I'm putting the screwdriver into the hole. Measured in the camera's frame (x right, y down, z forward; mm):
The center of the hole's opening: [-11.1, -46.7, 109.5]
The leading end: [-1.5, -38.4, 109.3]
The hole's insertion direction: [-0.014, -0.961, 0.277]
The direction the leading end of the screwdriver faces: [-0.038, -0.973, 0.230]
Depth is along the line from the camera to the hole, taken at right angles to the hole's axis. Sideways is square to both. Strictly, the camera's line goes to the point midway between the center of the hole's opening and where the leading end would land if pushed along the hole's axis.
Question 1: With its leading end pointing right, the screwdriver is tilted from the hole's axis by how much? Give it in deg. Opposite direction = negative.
-1.5
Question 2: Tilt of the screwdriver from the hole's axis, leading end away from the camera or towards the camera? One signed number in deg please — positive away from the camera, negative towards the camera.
-2.7
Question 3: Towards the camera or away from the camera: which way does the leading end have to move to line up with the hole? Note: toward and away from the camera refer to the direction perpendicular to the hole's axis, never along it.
towards
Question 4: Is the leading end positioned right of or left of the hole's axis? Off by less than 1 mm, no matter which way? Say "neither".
right
